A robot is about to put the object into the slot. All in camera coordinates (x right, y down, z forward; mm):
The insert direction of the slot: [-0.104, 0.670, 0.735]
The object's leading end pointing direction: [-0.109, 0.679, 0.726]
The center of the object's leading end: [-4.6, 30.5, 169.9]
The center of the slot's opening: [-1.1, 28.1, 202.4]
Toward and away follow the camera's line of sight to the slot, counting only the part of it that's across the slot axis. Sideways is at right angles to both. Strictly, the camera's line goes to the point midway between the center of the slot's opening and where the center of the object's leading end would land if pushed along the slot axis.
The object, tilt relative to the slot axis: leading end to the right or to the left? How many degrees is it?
0.2° left
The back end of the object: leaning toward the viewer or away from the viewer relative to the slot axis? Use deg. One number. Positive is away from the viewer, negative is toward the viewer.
0.8
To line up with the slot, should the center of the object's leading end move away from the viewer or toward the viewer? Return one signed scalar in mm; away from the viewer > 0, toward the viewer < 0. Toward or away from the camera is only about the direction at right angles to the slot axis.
24.2
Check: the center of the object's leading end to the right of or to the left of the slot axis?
Left
